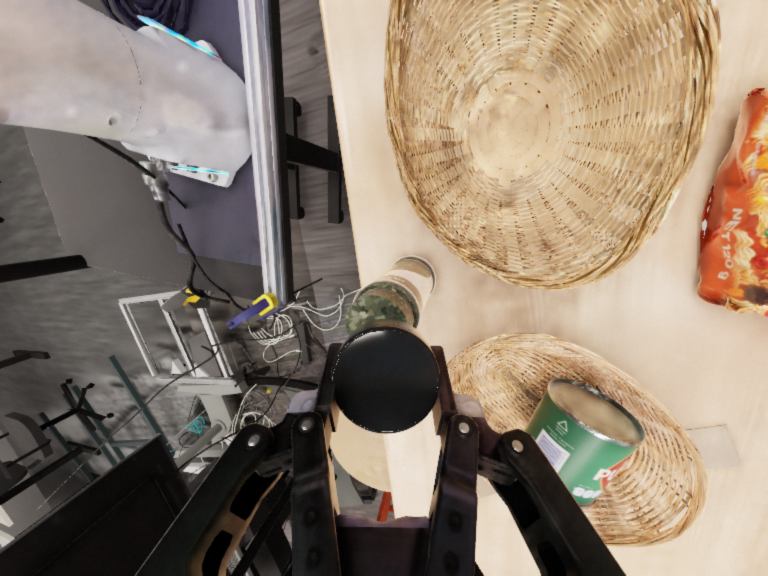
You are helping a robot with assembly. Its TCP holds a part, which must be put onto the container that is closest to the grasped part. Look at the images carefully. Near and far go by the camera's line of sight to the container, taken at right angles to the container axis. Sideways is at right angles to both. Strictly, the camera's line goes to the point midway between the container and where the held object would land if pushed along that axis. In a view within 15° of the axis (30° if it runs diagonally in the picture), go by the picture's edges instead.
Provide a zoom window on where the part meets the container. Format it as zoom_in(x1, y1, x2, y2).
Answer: zoom_in(330, 270, 500, 440)
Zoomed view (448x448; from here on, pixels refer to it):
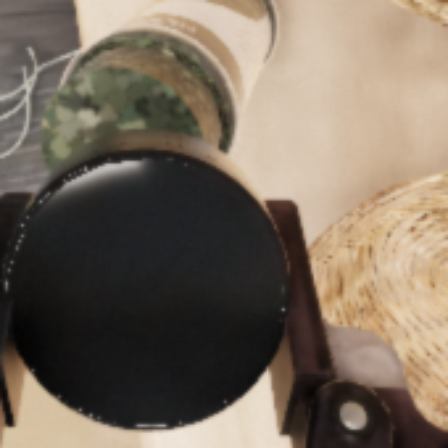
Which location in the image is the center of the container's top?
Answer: [120, 150]
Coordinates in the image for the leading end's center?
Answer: [147, 252]
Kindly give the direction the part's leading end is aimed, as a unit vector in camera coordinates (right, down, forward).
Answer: [0.03, -0.07, 1.00]
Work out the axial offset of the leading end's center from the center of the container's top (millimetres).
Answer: 26.7 mm
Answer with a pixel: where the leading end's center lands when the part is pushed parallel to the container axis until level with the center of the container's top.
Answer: [180, 188]
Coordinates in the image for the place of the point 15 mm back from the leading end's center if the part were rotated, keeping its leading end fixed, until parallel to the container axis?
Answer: [124, 299]
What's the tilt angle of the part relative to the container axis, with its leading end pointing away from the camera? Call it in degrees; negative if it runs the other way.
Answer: 19
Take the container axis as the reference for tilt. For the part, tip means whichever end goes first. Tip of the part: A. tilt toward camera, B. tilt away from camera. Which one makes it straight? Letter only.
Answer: A
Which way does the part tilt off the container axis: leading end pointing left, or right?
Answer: left
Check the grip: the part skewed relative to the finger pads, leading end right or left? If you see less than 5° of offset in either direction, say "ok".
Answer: ok
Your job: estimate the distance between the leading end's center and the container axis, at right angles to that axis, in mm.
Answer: 16.5 mm
